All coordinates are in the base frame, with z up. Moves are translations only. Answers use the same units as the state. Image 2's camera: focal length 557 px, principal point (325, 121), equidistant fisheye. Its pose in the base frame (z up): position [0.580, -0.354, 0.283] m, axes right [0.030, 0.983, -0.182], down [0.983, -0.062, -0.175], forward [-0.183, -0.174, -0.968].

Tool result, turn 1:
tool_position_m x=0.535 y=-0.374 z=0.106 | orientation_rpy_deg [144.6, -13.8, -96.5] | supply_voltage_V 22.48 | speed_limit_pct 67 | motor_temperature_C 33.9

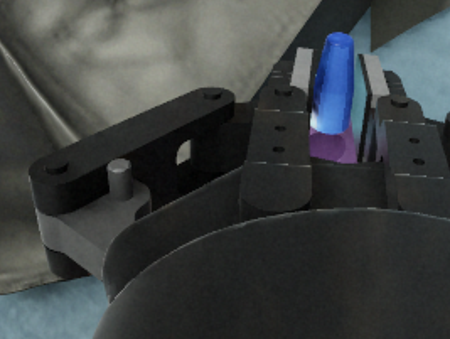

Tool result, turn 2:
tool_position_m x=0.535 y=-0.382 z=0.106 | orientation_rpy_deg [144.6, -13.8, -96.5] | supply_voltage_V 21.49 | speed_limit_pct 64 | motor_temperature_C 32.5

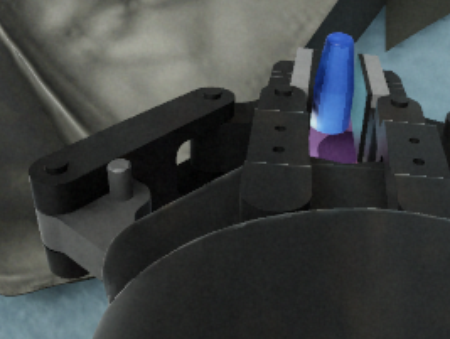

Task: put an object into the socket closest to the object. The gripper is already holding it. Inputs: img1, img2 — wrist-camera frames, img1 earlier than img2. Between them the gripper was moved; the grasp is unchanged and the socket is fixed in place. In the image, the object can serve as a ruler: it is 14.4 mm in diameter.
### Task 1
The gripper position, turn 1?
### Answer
x=0.535 y=-0.374 z=0.106

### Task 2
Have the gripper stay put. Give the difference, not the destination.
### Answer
x=0.000 y=0.000 z=0.000
